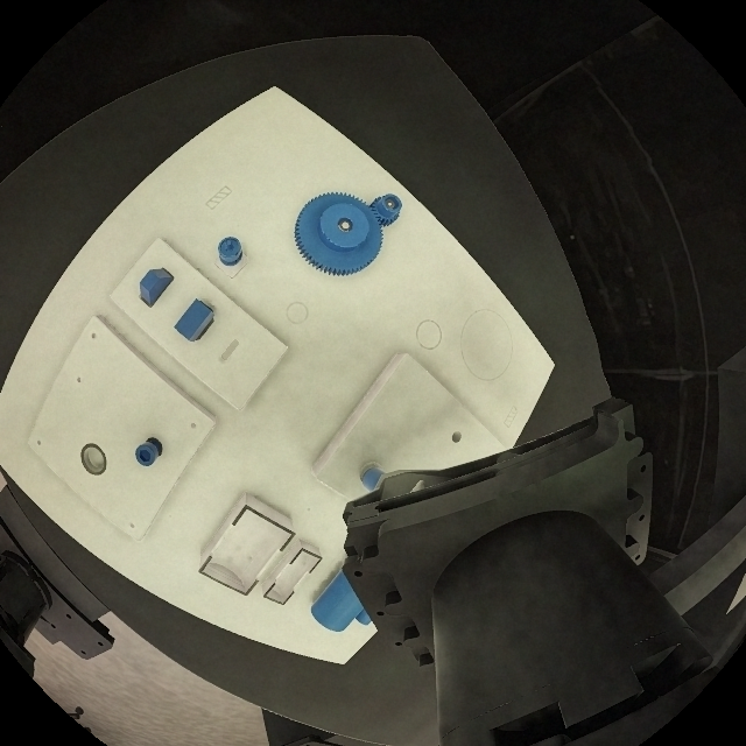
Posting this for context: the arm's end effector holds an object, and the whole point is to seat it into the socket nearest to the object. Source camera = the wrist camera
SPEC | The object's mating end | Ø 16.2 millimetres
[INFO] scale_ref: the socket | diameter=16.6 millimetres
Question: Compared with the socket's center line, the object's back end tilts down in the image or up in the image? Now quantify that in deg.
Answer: Up, 5 degrees
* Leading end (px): [373, 479]
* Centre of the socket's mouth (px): [371, 473]
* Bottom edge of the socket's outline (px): [371, 484]
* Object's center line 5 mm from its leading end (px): [376, 481]
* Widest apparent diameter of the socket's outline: 24 px
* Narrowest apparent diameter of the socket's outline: 21 px
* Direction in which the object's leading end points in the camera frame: [-0.36, 0.05, 0.93]
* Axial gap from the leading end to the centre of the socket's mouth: 11.5 mm
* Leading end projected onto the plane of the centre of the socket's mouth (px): [367, 473]
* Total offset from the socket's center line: 2.9 mm
